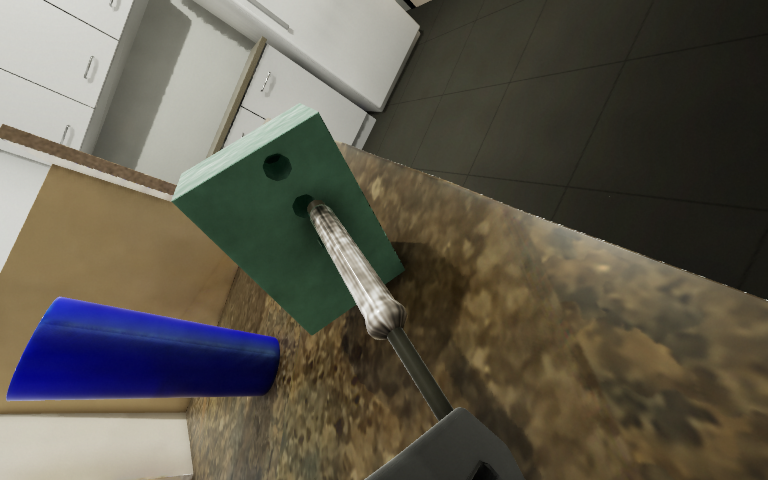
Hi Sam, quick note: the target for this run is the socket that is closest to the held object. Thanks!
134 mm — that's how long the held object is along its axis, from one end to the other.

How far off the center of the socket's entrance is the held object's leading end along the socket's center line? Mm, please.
1.1 mm
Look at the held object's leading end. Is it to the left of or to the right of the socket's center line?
Right
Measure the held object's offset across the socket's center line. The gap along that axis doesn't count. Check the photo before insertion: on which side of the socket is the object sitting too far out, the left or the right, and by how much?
The right, 4.3 mm
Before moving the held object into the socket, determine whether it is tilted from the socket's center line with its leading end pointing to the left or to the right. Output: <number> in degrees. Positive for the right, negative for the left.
-4
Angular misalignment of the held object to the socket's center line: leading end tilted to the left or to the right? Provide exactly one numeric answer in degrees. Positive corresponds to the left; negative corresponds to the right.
4
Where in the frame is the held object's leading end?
x=315, y=206
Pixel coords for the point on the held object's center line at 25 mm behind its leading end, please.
x=335, y=238
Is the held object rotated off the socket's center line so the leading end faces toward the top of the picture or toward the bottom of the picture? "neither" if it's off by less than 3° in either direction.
Up
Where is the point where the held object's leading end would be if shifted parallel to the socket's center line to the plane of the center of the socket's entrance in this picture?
x=314, y=205
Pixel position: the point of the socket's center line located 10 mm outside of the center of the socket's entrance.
x=310, y=214
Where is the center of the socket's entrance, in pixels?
x=305, y=206
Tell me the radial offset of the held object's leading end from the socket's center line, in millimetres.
4.4
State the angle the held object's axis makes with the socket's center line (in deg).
12
